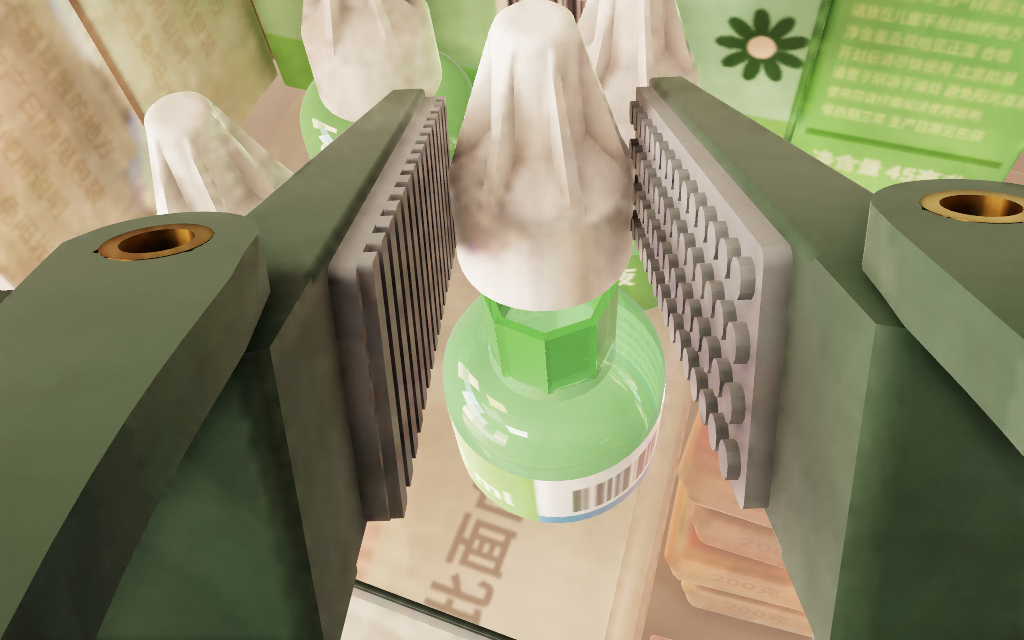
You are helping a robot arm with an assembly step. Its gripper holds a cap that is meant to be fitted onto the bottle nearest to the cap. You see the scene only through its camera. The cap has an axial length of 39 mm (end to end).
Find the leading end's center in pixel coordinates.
(544,244)
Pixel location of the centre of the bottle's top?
(547,281)
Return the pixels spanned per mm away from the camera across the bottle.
5.3
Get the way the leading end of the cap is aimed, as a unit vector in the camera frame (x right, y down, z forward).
[0.06, 0.61, 0.79]
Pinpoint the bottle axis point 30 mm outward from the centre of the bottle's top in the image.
(539,139)
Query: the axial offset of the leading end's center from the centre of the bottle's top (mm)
2.4 mm
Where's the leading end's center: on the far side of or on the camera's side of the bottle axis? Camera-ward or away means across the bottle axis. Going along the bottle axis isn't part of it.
Far side
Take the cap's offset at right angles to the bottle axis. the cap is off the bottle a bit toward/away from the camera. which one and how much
away, 5.4 mm
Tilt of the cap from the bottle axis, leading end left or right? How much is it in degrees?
Left, 1°
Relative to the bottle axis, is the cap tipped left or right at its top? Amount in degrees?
Right, 1°
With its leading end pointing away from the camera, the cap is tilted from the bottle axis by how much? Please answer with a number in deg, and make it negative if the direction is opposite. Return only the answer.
-5
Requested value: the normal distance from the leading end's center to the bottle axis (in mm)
5.4 mm
